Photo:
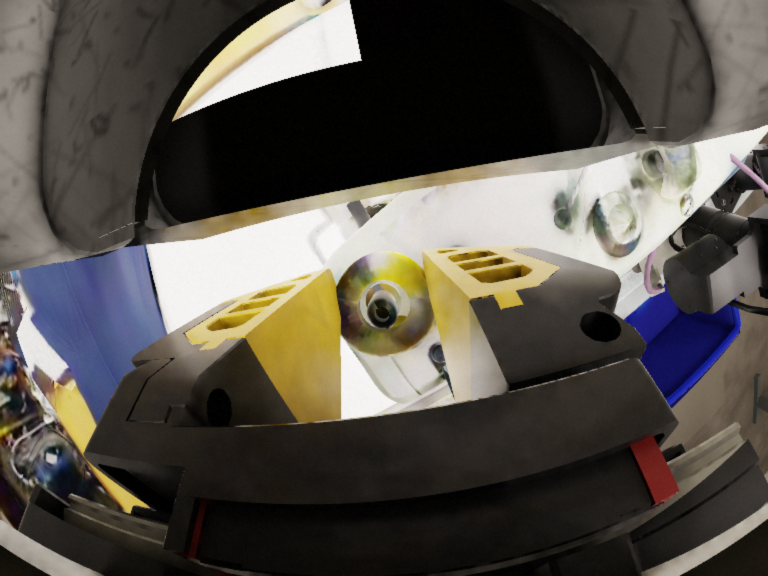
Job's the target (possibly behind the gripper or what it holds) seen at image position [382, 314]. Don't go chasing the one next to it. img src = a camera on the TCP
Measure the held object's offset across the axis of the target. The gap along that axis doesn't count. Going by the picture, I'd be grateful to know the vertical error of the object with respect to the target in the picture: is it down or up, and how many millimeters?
Up, 4.3 mm

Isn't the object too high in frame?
Yes
